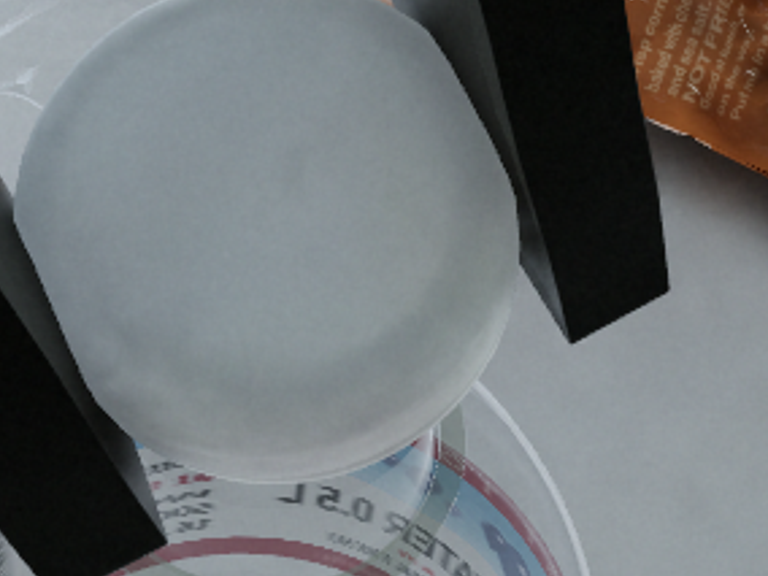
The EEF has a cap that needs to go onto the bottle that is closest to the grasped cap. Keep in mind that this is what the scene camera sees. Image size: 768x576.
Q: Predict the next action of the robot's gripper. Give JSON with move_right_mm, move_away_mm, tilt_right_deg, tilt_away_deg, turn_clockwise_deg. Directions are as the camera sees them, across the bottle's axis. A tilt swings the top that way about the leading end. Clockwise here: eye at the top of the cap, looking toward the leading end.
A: {"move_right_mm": -0.2, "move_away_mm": -0.1, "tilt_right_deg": 7, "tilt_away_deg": 20, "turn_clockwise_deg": 0}
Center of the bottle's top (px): [275, 356]
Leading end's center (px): [285, 251]
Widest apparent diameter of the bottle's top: 346 px
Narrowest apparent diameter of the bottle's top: 289 px
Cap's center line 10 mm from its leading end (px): [265, 205]
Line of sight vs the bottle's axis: 31.4°
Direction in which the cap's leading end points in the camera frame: [-0.06, 0.28, 0.96]
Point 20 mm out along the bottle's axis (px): [288, 174]
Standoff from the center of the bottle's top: 1.21 cm
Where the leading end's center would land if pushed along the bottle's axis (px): [277, 355]
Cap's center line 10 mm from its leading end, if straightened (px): [292, 151]
